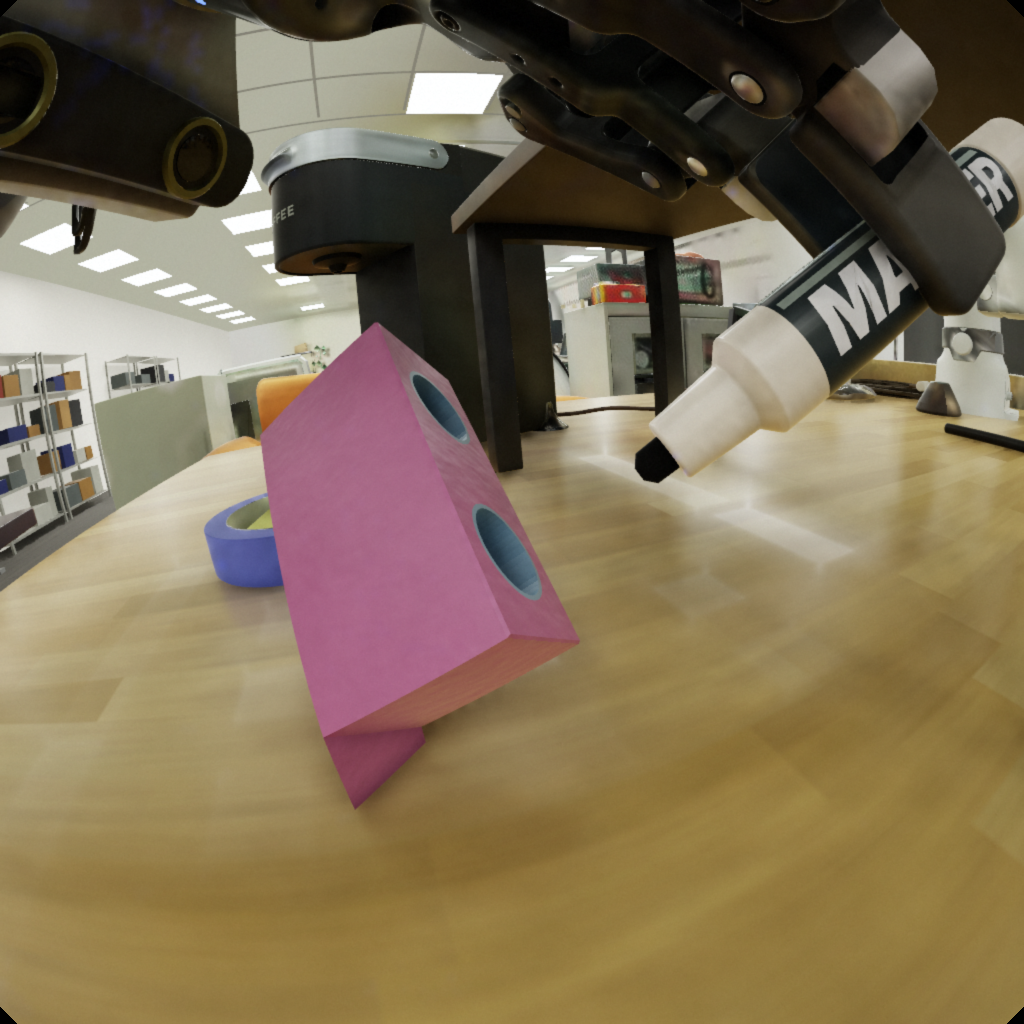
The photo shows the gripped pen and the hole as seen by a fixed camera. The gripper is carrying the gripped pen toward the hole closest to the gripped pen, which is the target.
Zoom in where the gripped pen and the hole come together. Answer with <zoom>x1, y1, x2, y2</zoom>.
<zoom>350, 180, 890, 720</zoom>
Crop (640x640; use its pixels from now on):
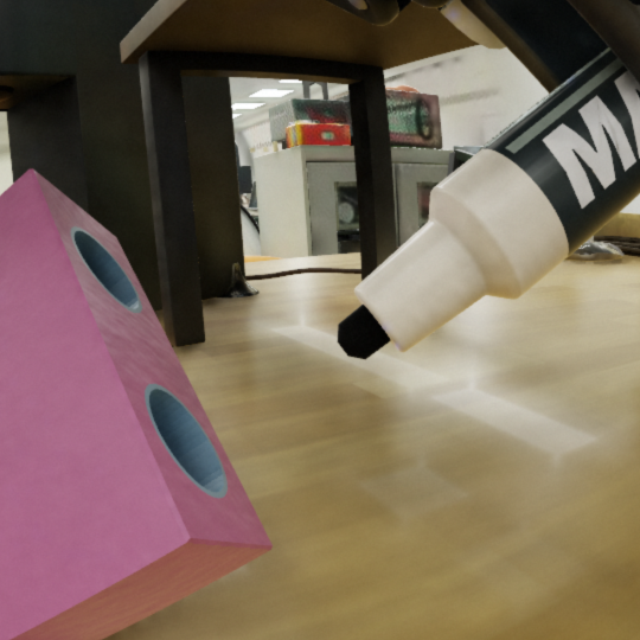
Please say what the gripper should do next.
Tilt the gripped pen's tail end 4 degrees toward the bottom of the picture, pivoting on its leading end. Move the gripped pen 5.9 mm away from the viewer. Then slide it straight in.
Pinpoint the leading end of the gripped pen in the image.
(342, 348)
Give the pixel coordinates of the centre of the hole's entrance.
(187, 439)
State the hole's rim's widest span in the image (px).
121 px
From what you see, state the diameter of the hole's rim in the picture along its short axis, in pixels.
37 px
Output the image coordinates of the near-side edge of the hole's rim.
(170, 450)
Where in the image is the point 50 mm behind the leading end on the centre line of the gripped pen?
(609, 132)
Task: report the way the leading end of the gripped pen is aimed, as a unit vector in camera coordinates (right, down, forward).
[-0.75, 0.60, 0.28]
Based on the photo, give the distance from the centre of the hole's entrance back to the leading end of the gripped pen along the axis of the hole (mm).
26.2 mm
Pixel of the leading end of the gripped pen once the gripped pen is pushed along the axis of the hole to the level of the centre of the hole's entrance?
(183, 455)
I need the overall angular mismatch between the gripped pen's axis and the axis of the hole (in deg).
4 degrees
